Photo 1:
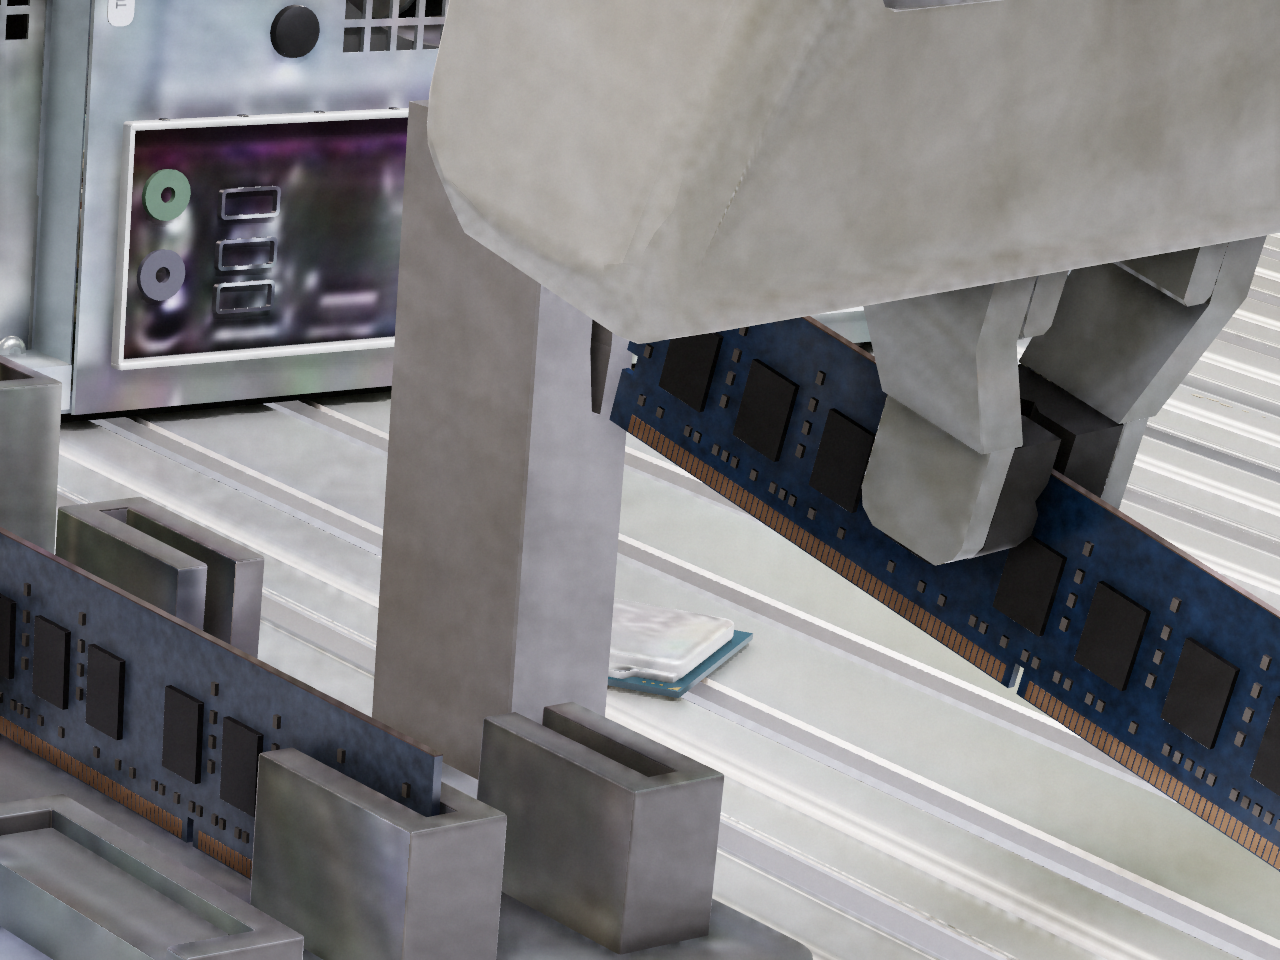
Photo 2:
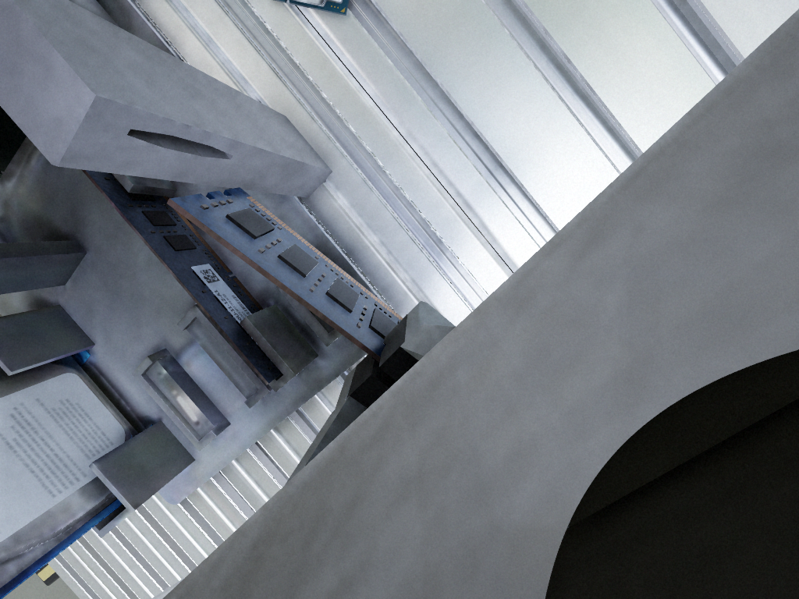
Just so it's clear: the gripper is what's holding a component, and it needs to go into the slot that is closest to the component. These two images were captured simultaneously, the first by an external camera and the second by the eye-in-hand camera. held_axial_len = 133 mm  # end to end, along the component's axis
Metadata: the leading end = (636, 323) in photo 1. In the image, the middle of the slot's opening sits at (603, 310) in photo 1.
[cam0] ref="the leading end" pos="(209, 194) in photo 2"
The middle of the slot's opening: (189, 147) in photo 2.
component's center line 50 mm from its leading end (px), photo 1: (889, 487)
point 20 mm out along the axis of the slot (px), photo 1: (692, 342)
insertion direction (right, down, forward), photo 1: [-0.62, -0.25, 0.74]
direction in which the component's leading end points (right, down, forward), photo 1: [-0.67, -0.45, 0.59]
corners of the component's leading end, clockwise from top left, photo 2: (169, 198), (239, 187), (237, 190), (166, 203)
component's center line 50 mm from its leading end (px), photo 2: (363, 313)
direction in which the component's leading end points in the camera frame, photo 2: [-0.76, -0.62, -0.21]
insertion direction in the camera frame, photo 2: [-0.65, -0.76, -0.03]
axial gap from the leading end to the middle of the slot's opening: 12.1 mm
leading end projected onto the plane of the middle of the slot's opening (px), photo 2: (177, 157)
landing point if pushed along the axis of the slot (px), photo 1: (583, 303)
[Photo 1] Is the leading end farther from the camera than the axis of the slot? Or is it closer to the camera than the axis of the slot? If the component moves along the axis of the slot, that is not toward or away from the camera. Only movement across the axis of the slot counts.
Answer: closer
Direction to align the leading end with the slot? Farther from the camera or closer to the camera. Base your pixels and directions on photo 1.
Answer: farther
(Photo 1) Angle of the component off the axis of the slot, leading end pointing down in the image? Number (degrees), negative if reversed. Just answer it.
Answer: -10
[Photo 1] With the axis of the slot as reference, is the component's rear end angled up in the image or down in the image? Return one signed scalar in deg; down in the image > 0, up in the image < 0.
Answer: 10
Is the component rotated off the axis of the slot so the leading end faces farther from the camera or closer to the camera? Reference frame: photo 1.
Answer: closer
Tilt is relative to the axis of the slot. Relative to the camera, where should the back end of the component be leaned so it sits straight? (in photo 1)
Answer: Toward the camera
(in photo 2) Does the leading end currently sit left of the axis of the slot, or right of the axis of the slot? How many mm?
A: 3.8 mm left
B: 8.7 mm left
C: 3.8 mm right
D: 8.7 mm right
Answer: A
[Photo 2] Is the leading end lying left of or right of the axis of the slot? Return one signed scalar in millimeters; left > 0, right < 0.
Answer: 3.8
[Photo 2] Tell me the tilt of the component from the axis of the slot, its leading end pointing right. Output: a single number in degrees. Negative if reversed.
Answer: -12
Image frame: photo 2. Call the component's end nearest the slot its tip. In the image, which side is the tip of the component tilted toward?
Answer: Left
